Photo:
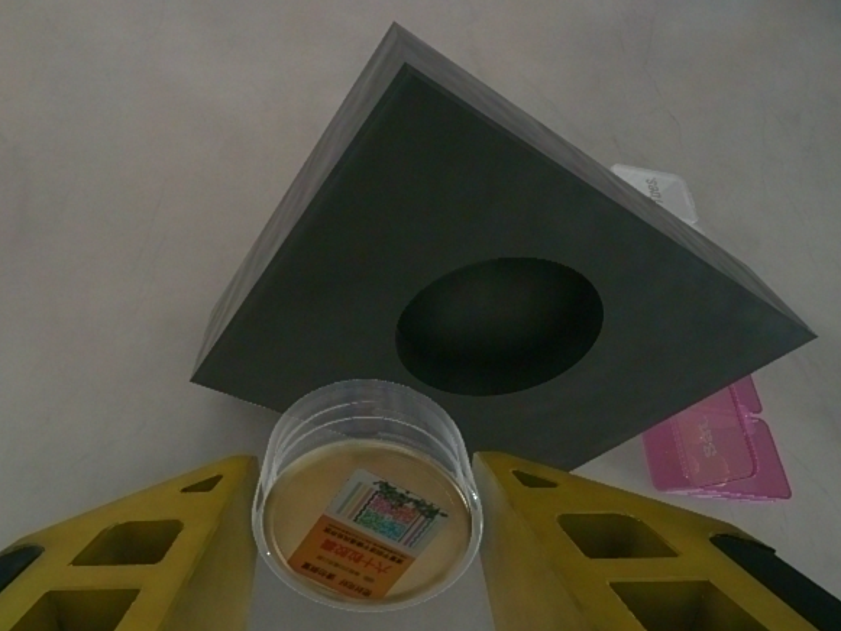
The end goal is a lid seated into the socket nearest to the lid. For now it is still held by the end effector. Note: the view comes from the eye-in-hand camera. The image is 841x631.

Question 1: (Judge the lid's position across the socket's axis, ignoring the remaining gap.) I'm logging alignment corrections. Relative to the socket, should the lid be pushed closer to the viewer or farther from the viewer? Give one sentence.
It should be pushed closer to the viewer.

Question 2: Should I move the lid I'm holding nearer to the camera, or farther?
I should move it nearer.

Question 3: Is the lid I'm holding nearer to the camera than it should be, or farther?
It's farther than it should be.

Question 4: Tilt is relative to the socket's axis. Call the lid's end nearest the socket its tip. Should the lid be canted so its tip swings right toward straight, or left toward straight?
Right

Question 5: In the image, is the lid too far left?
Yes

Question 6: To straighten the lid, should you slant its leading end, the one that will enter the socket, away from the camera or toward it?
toward

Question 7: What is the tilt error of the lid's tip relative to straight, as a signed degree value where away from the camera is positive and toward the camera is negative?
+20°
